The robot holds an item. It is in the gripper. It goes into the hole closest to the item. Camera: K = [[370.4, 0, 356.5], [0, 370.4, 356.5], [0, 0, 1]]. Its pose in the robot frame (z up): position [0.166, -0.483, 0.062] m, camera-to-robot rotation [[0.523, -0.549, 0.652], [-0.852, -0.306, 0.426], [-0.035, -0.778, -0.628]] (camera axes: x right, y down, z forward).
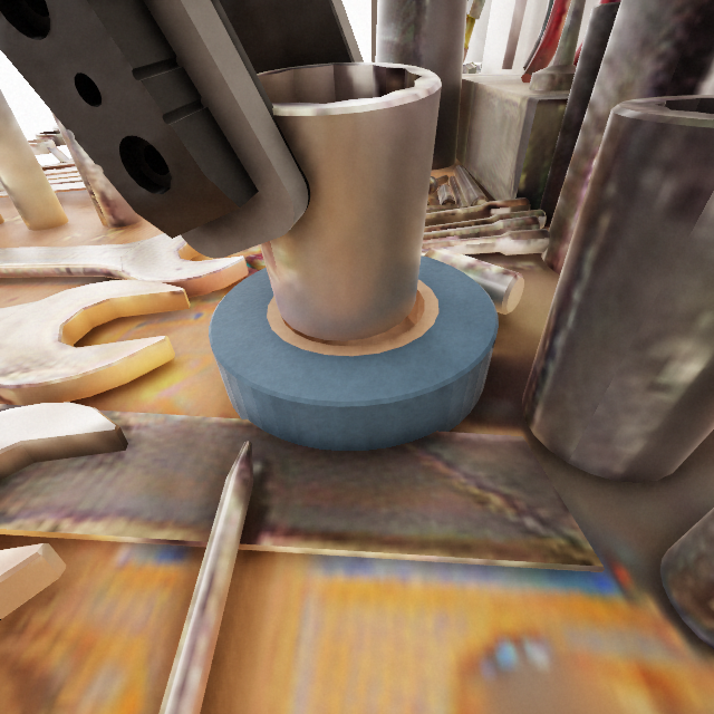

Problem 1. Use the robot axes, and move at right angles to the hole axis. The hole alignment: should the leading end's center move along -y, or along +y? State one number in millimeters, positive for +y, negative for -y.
0
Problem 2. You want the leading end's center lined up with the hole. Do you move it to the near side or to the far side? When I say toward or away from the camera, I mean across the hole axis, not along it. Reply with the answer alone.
far side
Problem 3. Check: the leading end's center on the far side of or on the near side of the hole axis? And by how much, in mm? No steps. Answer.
near side, 2 mm
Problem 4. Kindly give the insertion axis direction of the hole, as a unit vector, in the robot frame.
[0.00, 0.00, -1.00]
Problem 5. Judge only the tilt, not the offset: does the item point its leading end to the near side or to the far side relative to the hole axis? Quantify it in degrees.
far side, 7 deg
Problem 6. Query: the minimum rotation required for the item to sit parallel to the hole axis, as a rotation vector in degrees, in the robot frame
[-3, 6, 0]
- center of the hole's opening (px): (352, 302)
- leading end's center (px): (346, 293)
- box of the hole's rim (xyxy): [280, 270, 424, 346]
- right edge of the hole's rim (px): (424, 299)
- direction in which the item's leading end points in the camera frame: [0.04, 0.69, 0.72]
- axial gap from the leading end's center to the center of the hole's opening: 4 mm
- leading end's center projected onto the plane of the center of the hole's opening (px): (347, 308)
